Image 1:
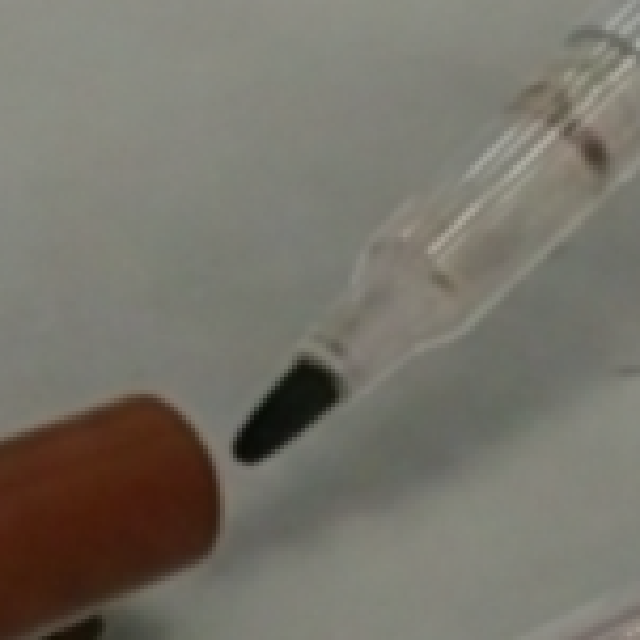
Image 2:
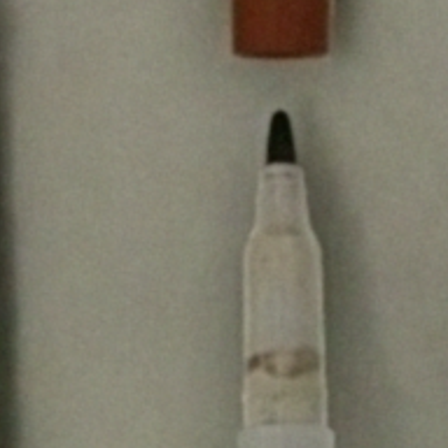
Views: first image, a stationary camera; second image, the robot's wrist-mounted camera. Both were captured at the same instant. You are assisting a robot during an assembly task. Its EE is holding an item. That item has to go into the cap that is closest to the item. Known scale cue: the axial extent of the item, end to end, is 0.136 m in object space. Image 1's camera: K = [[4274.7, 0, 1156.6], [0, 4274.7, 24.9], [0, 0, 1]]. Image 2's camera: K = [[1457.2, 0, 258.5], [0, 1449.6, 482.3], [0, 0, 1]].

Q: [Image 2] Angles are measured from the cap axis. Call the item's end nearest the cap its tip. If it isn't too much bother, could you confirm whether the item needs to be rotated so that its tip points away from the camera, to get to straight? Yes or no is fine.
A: No
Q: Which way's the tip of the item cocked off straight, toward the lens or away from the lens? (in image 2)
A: Away
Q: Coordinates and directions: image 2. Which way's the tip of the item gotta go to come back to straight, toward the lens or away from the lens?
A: Toward
